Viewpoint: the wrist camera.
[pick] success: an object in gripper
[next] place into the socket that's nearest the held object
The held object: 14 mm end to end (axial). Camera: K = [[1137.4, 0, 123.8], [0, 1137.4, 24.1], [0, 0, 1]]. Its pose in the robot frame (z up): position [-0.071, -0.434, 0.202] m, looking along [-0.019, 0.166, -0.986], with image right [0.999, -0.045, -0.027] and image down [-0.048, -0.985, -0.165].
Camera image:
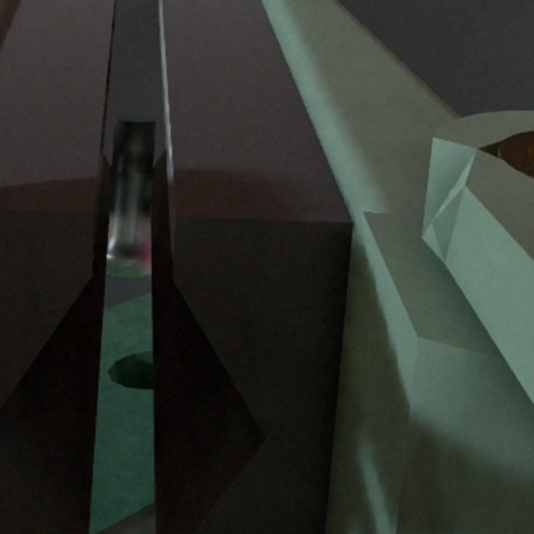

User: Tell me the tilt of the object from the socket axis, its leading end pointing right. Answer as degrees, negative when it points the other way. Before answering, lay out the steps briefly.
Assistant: Leading end at (126, 270)
10 mm back along its center line: (132, 158)
If it were straight, that would be at (117, 159)
The difference has a component of 15.0 px right
At about 11.54 px/mm, that's 15.0 / 11.54 = 1.3 mm
Its back end leans asin(1.3 / 10) = 7° that way, so its leading end points left
Answer: -7

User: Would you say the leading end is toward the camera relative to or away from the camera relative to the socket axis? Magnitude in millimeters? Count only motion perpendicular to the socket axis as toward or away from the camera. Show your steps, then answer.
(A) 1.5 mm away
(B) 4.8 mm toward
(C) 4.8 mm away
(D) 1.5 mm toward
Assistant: Leading end at (126, 270), socket at (154, 369)
Gap along the axis ≈ 9.8 mm
Pushed straight in, it lands at (135, 377)
Its miss has a component of 6.9 px toward the camera
Scale that way ≈ 4.72 px/mm
Offset = 6.9 / 4.72 = 1.5 mm
Answer: D

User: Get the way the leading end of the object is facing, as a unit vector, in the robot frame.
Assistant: [-0.10, -0.96, -0.25]

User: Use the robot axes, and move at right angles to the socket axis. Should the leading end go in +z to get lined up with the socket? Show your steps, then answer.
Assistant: Move right ≈ 1.7 mm, along [1.00, 0.03, -0.02]
Move away from the camera ≈ 1.5 mm, along [-0.03, 0.28, -0.96]
z: 1.7 × -0.02 + 1.5 × -0.96 = -1.5 mm
Answer: no

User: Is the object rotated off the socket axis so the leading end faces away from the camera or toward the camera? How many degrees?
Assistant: toward, 1 degree
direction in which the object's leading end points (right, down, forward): [-0.05, 0.99, 0.09]
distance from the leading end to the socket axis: 2.3 mm
